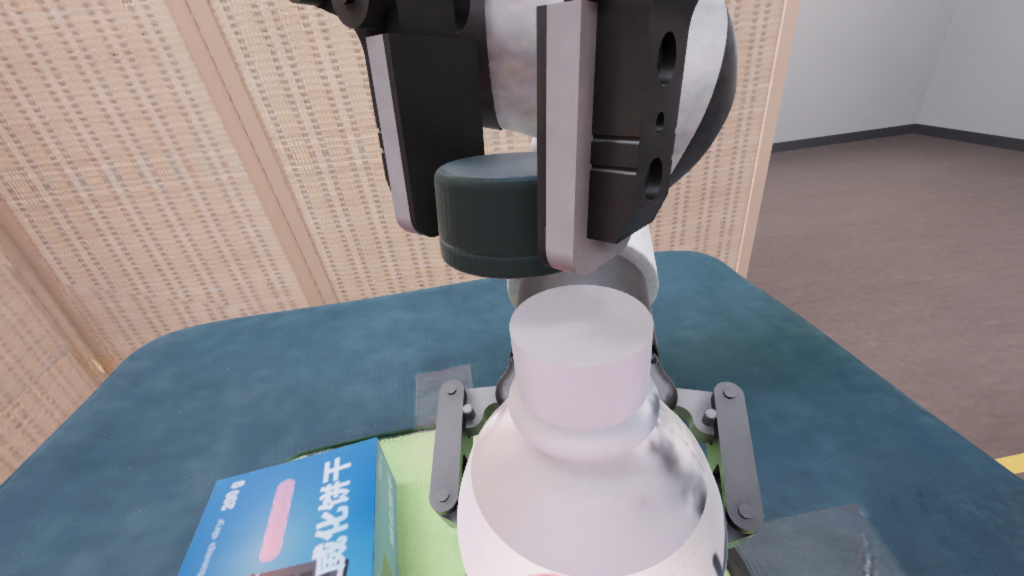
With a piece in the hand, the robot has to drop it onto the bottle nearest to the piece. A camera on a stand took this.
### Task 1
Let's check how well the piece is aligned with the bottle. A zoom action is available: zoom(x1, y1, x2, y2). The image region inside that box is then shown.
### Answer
zoom(330, 90, 720, 480)
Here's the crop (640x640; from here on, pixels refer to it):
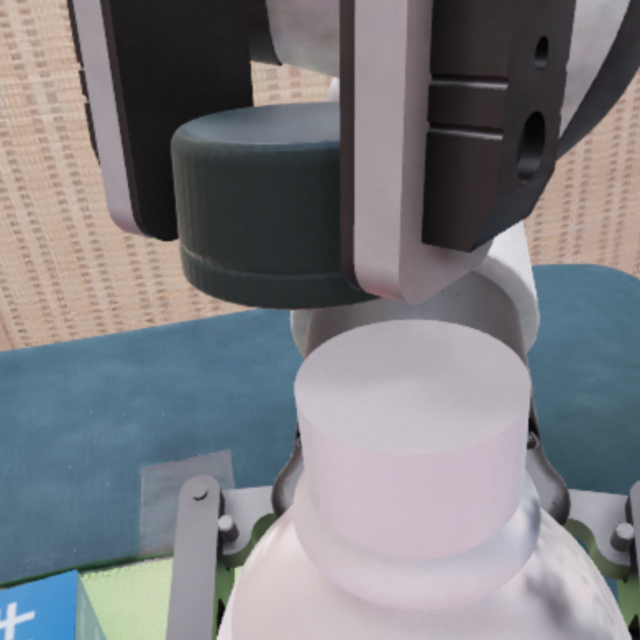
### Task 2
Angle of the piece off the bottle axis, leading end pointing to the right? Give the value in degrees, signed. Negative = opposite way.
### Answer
-3
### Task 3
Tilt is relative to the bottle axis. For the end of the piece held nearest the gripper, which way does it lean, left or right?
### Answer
right
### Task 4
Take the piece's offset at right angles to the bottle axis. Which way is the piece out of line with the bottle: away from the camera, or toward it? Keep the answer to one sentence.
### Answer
It is out of line away from the camera.
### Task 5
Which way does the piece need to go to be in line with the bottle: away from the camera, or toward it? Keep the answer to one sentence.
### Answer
It needs to go toward the camera.
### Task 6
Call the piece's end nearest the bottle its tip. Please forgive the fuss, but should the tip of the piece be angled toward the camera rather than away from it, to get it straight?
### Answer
No
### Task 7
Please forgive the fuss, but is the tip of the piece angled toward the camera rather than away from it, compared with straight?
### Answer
Yes
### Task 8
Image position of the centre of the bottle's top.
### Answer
(409,376)
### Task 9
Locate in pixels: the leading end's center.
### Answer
(307,260)
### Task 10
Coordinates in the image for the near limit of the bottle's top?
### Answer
(422,453)
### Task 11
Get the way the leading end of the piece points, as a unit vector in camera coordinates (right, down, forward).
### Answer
[0.05, 0.90, 0.43]
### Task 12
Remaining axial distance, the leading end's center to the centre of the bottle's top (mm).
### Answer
9 mm
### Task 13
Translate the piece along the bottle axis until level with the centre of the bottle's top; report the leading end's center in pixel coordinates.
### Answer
(313,323)
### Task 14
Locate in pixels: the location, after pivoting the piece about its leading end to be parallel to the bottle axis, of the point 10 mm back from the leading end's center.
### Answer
(299,185)
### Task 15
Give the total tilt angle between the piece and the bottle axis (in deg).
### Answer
5°
